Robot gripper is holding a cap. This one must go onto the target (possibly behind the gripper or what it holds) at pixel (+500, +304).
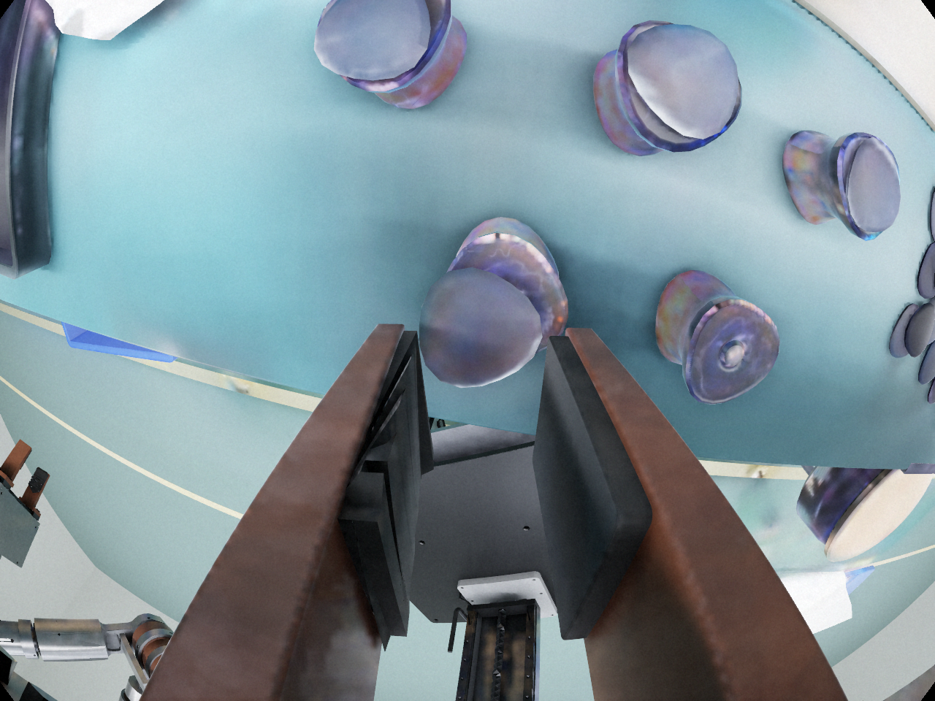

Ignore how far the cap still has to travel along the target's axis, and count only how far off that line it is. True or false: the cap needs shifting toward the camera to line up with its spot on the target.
True
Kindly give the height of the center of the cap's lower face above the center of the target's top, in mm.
4.9 mm
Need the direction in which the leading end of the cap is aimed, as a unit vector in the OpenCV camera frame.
[0.00, -0.33, 0.94]
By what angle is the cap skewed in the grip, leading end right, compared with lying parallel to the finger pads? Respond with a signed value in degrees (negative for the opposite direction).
0
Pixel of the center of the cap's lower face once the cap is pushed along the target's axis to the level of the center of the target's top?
(479, 318)
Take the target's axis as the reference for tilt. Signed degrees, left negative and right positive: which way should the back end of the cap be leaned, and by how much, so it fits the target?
-5°
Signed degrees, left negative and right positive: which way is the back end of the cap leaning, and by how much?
+5°
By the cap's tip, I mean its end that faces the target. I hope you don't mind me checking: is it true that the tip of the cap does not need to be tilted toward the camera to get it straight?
No
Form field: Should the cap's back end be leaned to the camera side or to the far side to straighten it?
The back end should be leaned 8° to the far side.
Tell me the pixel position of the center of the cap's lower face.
(477, 329)
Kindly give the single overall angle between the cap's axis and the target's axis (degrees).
9°
